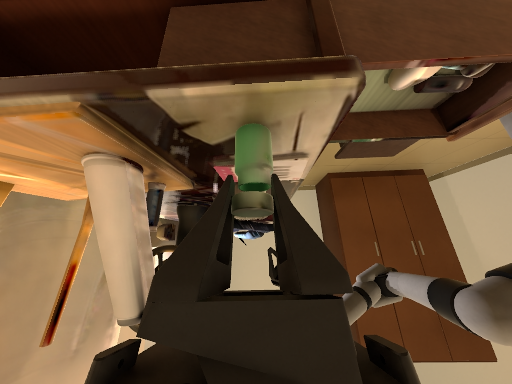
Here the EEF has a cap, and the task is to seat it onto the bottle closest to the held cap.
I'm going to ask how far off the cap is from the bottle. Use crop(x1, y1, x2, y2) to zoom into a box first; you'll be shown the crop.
crop(200, 130, 300, 230)
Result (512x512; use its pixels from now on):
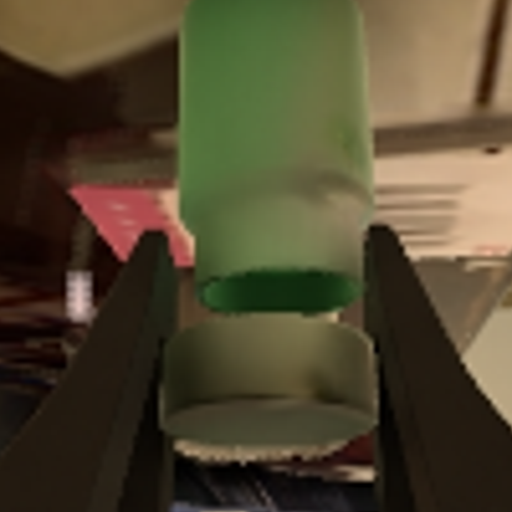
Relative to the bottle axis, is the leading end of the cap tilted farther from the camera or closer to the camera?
Farther
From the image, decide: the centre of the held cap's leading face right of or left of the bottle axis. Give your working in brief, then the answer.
Leading end at [269, 350], bottle at [279, 296]
Gap along the axis ≈ 8.6 mm
Pushed straight on, it lands at [268, 293]
Its miss has a component of 11.3 px left
Scale that way ≈ 6.9 px/mm
Offset = 11.3 / 6.9 = 1.6 mm
Answer: Left
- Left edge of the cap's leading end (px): [164, 351]
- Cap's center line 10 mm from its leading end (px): [269, 420]
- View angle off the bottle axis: 71°
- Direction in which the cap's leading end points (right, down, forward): [-0.01, -0.93, 0.37]
